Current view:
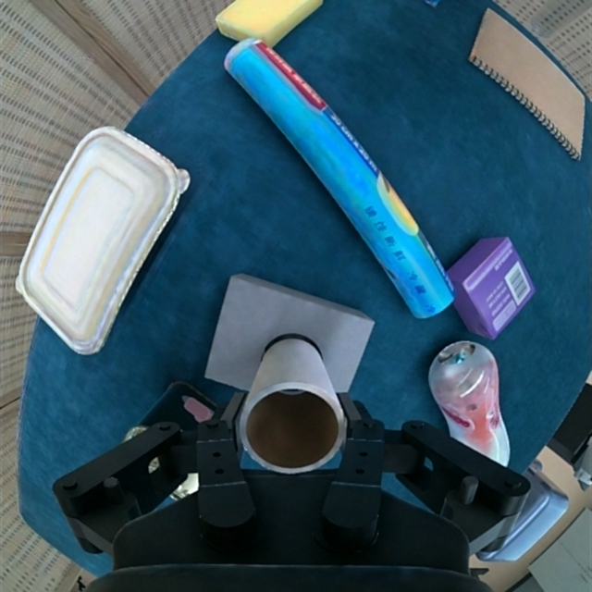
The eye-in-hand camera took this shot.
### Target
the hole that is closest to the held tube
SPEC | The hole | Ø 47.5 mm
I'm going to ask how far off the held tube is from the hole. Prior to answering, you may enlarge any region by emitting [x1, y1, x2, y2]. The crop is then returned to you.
[190, 280, 410, 500]
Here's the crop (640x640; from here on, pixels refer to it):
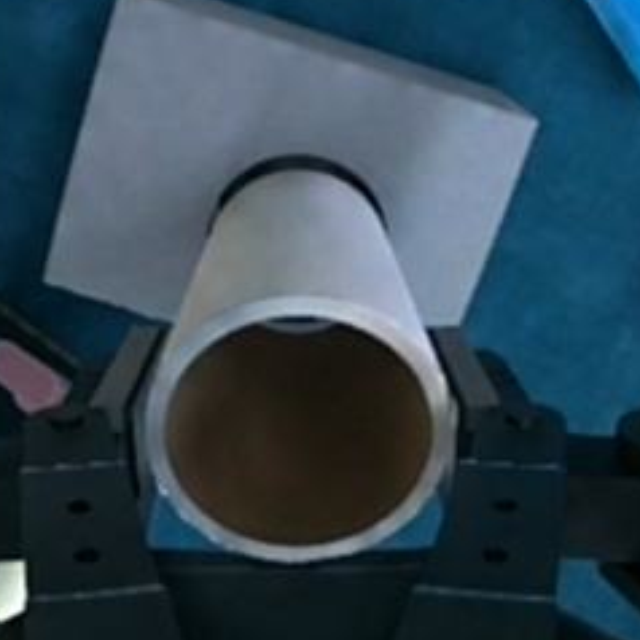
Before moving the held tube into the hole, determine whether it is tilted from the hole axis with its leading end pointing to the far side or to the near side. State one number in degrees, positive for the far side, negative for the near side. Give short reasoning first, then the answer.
If it were straight, the held tube would be seen about 21° from end-on
It's seen about 16° from end-on
Its rear end leans 21 - 16 = 5° to the near side, so its leading end points to the far side
So: 5
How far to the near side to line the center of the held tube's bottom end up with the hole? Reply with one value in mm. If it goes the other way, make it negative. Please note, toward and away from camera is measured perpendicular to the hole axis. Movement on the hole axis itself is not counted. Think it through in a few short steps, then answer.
Leading end at (297, 259), hole at (297, 241)
Gap along the axis ≈ 4.7 mm
Pushed straight in, it lands at (297, 253)
Its miss has a component of 11.1 px to the far side
Scale that way ≈ 3.57 px/mm
Offset = 11.1 / 3.57 = 3.1 mm
So: 3.1
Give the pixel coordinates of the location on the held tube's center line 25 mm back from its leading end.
(297, 290)
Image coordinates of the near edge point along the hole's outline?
(296, 153)
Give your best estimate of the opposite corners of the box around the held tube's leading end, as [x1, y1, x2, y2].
[208, 171, 387, 342]
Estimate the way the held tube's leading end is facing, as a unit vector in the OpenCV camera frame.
[-0.01, -0.03, 1.00]
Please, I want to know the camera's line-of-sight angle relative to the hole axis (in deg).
20
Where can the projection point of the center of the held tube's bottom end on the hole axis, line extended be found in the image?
(297, 248)
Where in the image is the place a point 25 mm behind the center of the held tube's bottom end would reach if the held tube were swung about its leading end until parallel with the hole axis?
(297, 299)
